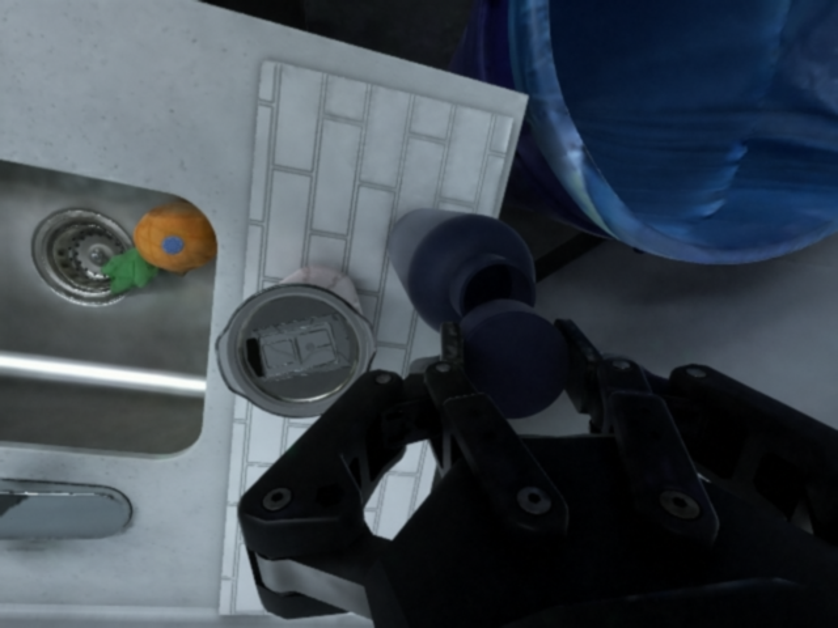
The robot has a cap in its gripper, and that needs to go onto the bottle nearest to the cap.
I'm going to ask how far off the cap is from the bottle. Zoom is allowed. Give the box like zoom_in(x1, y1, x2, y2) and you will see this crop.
zoom_in(360, 200, 640, 480)
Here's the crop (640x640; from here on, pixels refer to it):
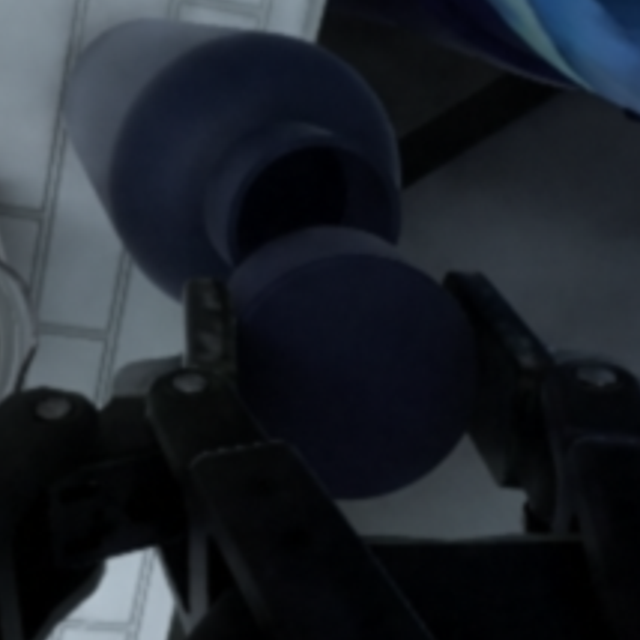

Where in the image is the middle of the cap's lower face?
[322, 334]

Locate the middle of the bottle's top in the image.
[315, 225]

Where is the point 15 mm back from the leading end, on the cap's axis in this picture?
[337, 358]

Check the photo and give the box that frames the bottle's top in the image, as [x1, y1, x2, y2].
[226, 135, 402, 311]

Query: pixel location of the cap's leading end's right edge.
[434, 333]

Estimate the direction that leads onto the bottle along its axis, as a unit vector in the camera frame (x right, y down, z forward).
[-0.14, -0.27, 0.95]

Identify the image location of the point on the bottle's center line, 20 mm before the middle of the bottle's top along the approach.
[351, 251]

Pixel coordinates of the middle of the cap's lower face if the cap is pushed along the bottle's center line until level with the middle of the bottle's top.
[299, 309]

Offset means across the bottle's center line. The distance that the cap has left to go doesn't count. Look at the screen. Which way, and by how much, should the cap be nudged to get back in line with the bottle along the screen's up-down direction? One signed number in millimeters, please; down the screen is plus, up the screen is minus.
-17.6 mm

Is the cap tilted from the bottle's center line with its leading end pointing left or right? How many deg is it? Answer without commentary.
right, 9.6°

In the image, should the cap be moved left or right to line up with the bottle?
Right

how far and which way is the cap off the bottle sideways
2.5 mm left

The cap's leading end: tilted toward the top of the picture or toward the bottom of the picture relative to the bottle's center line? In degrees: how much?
down, 3.5°

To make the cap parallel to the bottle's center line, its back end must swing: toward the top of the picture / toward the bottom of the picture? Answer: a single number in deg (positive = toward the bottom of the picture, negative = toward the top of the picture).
3.5
